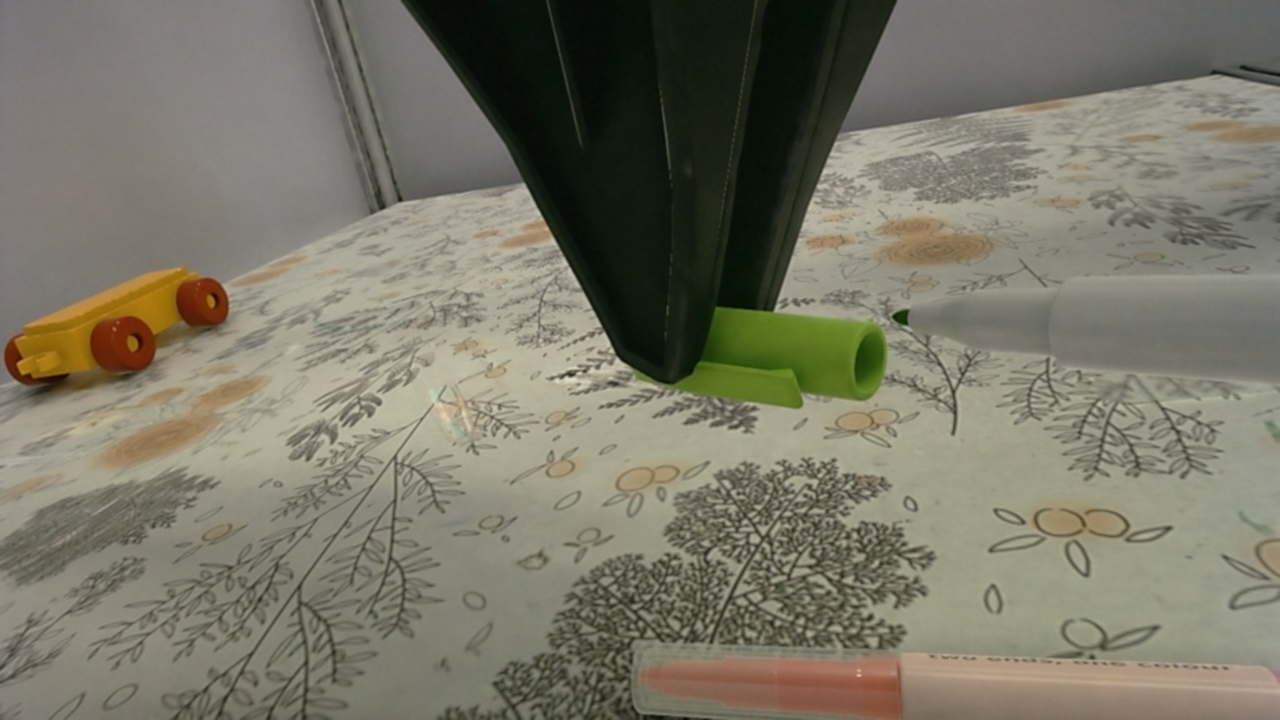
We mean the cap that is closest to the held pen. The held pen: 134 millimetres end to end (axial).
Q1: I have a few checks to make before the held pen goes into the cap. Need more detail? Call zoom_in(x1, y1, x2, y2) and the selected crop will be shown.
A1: zoom_in(770, 130, 1160, 520)
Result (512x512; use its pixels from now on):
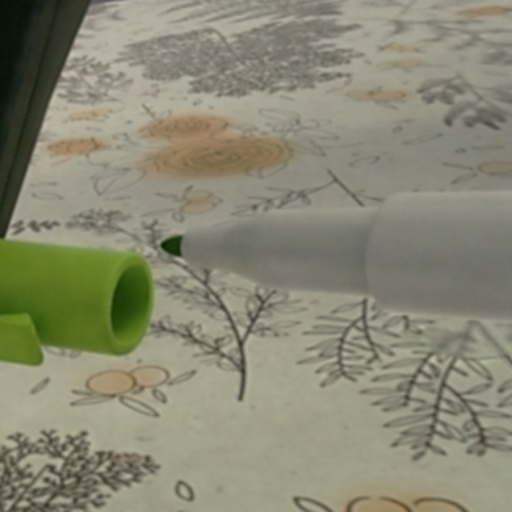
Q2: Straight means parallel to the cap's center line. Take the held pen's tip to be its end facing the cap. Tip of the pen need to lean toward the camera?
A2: Yes
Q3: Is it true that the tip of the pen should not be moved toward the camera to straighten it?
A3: No
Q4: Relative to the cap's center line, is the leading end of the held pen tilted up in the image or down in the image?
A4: Down
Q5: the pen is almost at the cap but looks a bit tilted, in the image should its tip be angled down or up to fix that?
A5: its tip should be angled up.
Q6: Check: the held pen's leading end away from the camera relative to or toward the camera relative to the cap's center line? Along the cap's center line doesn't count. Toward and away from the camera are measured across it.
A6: Toward
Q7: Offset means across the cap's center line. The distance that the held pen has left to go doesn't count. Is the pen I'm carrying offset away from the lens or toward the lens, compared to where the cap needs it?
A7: It's offset toward the lens.
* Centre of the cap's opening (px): (129, 304)
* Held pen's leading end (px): (160, 245)
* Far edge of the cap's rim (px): (147, 305)
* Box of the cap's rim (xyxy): [110, 265, 148, 344]
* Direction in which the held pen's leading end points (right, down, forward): [-0.59, -0.07, 0.80]
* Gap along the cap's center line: 2.9 mm
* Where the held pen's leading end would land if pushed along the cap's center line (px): (134, 243)
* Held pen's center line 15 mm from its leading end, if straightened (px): (313, 258)
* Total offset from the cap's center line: 6.5 mm
